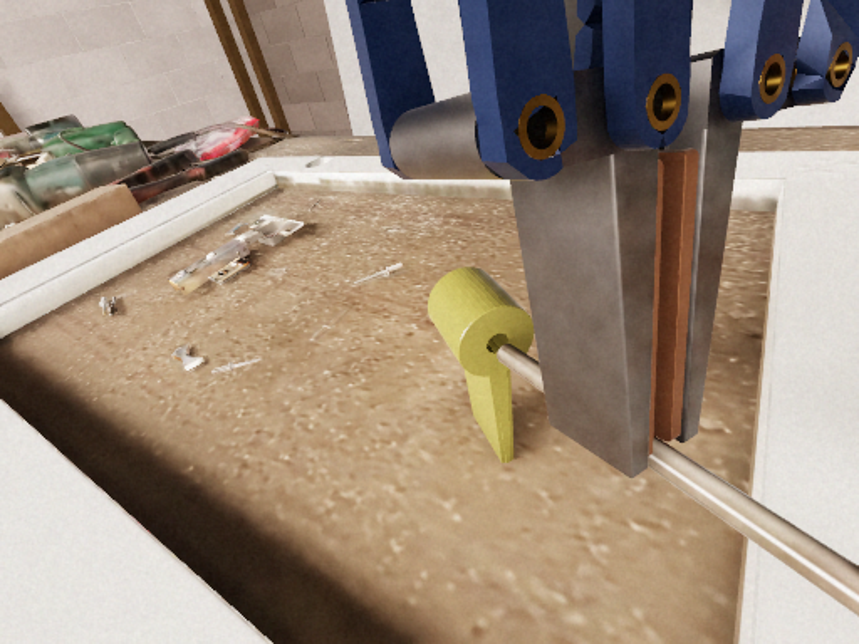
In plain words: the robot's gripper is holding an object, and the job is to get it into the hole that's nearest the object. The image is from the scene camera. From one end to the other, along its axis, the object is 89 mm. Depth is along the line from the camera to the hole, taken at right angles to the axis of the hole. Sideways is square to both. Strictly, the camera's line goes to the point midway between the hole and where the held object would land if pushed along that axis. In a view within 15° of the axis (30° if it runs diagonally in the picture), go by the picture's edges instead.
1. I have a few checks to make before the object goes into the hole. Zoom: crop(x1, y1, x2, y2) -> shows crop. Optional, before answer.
crop(430, 270, 600, 440)
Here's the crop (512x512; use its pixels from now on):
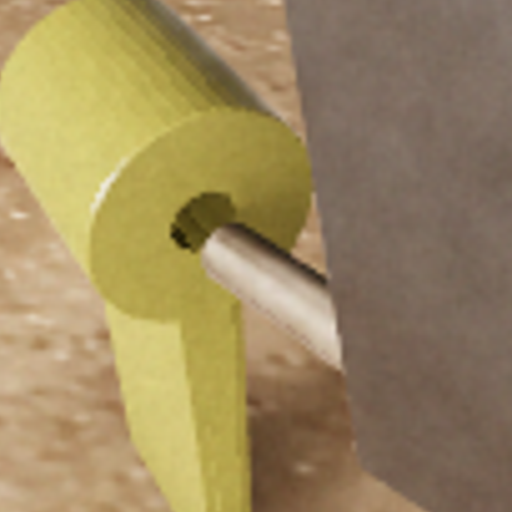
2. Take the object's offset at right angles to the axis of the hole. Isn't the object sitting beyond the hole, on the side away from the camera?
No
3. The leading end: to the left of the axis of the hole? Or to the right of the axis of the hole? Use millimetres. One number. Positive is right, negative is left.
-0.1
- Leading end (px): (224, 248)
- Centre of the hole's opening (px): (203, 221)
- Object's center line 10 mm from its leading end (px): (295, 296)
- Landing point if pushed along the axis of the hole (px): (181, 195)
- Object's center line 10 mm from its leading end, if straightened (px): (277, 314)
